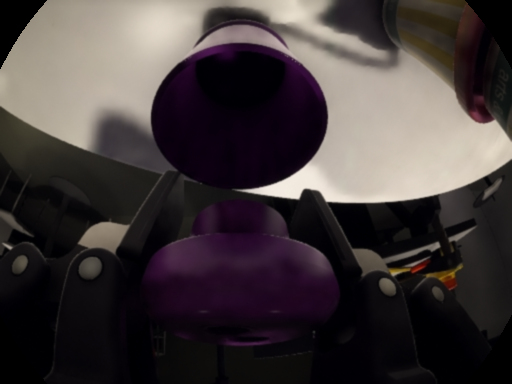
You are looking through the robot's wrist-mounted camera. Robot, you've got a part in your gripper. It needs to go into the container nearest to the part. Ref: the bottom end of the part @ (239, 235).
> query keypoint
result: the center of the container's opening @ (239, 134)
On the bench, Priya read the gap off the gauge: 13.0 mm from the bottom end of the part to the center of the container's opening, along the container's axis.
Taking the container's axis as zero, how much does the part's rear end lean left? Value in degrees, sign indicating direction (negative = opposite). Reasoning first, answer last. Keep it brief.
Leading end at (239, 235)
30 mm back along its center line: (240, 336)
If it were straight, that would be at (243, 337)
The difference has a component of 2.8 px left
At about 4.2 px/mm, that's 2.8 / 4.2 = 0.7 mm
Its rear end leans asin(0.7 / 30) = 1° that way, so its leading end points right
Answer: 1
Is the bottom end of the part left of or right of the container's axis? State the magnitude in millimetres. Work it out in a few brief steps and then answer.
Leading end at (239, 235), container at (239, 134)
Gap along the axis ≈ 13.0 mm
Pushed straight in, it lands at (239, 200)
Its miss has a component of 0.3 px left
Scale that way ≈ 3.52 px/mm
Offset = 0.3 / 3.52 = 0.1 mm
Answer: Left, 0.1 mm
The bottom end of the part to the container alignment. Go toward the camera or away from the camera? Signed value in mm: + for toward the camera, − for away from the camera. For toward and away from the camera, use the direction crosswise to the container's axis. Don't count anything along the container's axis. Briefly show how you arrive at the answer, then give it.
Leading end at (239, 235), container at (239, 134)
Gap along the axis ≈ 13.0 mm
Pushed straight in, it lands at (239, 200)
Its miss has a component of 64.1 px away from the camera
Scale that way ≈ 2.36 px/mm
Offset = 64.1 / 2.36 = 27.2 mm
Answer: 27.2
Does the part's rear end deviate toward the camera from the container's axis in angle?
Yes
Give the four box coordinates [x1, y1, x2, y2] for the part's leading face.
[192, 199, 287, 260]
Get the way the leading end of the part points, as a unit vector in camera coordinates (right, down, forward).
[-0.05, -0.61, 0.79]
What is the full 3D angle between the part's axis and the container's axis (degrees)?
15°
